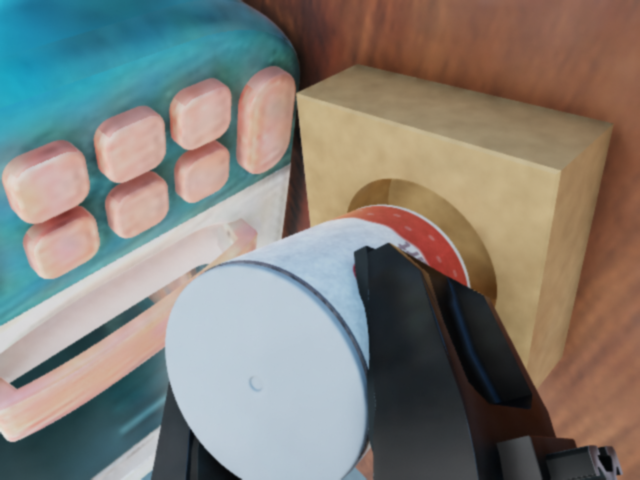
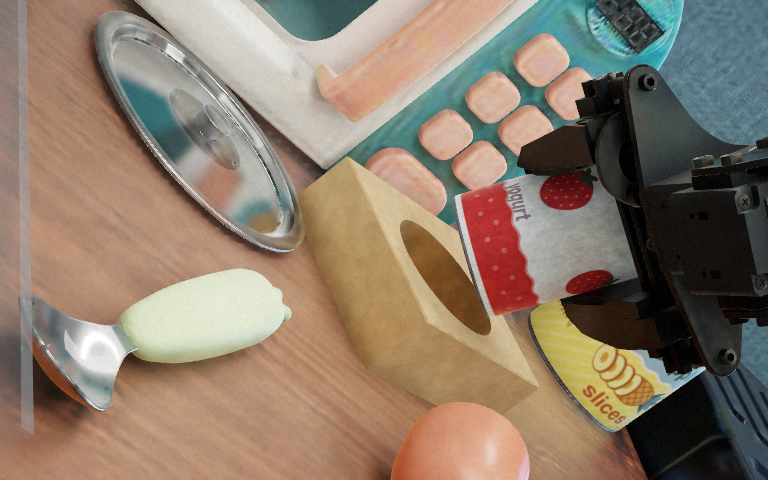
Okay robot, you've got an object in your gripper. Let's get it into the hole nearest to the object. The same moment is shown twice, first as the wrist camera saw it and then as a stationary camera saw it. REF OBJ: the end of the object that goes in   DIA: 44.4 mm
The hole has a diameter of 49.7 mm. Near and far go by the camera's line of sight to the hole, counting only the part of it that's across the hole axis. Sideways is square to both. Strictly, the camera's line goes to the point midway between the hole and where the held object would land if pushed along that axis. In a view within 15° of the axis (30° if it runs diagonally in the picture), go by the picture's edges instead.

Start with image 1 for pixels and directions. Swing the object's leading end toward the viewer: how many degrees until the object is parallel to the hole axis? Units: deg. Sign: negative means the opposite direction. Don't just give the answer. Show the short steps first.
If it were straight, the object would be seen about 53° from end-on
It's seen about 30° from end-on
Its rear end leans 53 - 30 = 23° toward the viewer, so its leading end points away from the viewer
=> 23
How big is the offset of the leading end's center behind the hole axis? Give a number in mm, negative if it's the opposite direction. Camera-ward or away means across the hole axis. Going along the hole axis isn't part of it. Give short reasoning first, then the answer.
Image 1: leading end at (389, 286), hole at (414, 261)
Image 2: leading end at (470, 257), hole at (446, 277)
Let g be the gap along the axis, d the offset away from image 1's camera, and s the offset downward in image 1
s ≈ 0.7 mm
In image 1 it looks 9.1 mm out along the axis: 0.76 g + 0.64 d = 9.1
In image 2 it looks -0.4 mm across the axis (down is positive): -0.95 d + 0.32 s = -0.4
Solving: g = 11.4 mm, d = 0.7 mm
=> 0.7
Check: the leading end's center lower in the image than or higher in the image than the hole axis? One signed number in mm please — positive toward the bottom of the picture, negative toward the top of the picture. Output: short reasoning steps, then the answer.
Leading end at (389, 286), hole at (414, 261)
Gap along the axis ≈ 11.4 mm
Pushed straight in, it lands at (415, 264)
Its miss has a component of 2.7 px toward the bottom of the picture
Scale that way ≈ 3.69 px/mm
Offset = 2.7 / 3.69 = 0.7 mm
=> 0.7
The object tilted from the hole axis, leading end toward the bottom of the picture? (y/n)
Yes
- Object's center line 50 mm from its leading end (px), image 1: (285, 362)
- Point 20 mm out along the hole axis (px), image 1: (368, 300)
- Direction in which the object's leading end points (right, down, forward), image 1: [0.50, -0.23, 0.83]
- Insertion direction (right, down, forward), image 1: [0.68, -0.47, 0.56]
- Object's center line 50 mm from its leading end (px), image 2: (609, 217)
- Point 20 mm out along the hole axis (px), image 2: (490, 243)
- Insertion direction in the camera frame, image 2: [-0.76, 0.59, 0.28]
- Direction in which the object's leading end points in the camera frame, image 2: [-0.95, 0.27, 0.12]
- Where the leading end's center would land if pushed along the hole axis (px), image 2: (444, 276)
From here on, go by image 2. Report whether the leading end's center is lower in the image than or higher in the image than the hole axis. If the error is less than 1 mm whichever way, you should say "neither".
neither
